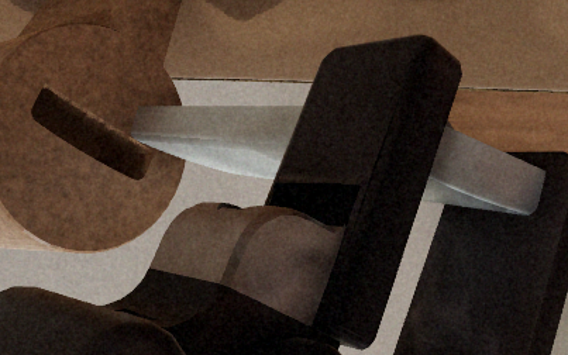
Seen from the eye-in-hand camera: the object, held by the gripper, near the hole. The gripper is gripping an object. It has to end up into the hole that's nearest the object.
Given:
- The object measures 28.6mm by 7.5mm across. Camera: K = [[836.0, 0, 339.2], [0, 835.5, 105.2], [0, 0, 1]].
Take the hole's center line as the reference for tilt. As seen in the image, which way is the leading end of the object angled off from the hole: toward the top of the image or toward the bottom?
top

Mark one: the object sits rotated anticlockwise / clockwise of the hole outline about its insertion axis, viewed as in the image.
anticlockwise

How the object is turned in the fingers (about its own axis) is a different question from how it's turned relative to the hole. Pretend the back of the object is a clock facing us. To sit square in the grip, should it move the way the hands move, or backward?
It should move the way the hands move, 10°.

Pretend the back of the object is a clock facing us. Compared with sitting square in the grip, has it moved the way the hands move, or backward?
It has moved backward, 10°.

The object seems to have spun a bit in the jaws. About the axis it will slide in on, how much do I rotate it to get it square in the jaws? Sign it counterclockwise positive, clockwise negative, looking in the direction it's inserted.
-10°

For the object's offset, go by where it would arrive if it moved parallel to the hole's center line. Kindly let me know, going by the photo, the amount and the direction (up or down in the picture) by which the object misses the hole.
Down, 4 mm

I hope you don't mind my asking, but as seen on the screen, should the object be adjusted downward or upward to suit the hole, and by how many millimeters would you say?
Upward, 4 mm

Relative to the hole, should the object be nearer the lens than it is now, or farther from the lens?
Nearer

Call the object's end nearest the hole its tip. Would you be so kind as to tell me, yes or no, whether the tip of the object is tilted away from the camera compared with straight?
Yes
